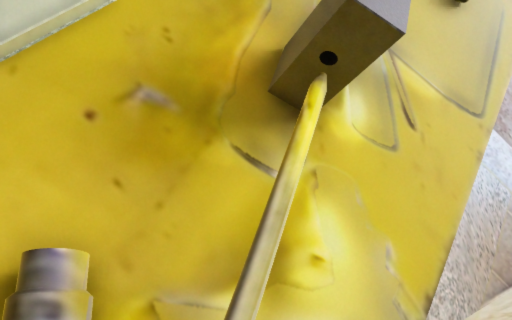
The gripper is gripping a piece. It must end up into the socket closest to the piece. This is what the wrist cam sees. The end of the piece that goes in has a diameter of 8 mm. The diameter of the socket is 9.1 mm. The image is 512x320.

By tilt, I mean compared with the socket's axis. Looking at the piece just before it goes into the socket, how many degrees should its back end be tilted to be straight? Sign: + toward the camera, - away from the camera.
-10°
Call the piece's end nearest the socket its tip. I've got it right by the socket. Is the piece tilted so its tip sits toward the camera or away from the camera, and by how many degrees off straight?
Tip away from the camera, 10°
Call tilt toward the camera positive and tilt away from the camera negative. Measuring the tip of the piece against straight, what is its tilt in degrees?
-10°
